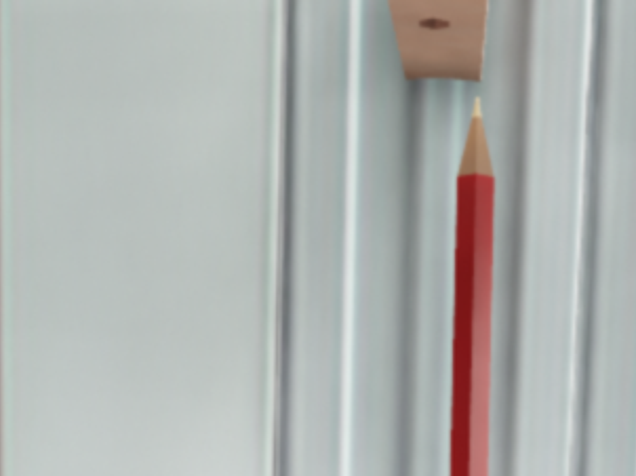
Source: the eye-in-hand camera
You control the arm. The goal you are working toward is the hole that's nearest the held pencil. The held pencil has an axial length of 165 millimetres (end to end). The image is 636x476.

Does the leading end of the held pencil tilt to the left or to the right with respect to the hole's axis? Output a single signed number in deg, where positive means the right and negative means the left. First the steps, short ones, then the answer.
Leading end at (477, 97)
50 mm back along its center line: (471, 355)
If it were straight, that would be at (467, 356)
The difference has a component of 3.2 px to the right
At about 5.14 px/mm, that's 3.2 / 5.14 = 0.6 mm
Its back end leans asin(0.6 / 50) = 1° that way, so its leading end points to the left
Answer: -1

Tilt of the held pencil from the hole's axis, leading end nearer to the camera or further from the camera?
Further

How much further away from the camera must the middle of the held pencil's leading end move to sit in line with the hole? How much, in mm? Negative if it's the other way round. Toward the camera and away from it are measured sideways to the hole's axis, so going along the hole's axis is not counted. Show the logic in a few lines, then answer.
Leading end at (477, 97), hole at (434, 23)
Gap along the axis ≈ 13.6 mm
Pushed straight in, it lands at (480, 24)
Its miss has a component of 0.8 px nearer to the camera
Scale that way ≈ 1.73 px/mm
Offset = 0.8 / 1.73 = 0.5 mm
Answer: 0.5
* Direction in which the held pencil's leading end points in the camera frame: [0.02, -1.00, 0.03]
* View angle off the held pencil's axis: 69°
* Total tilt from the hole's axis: 7°
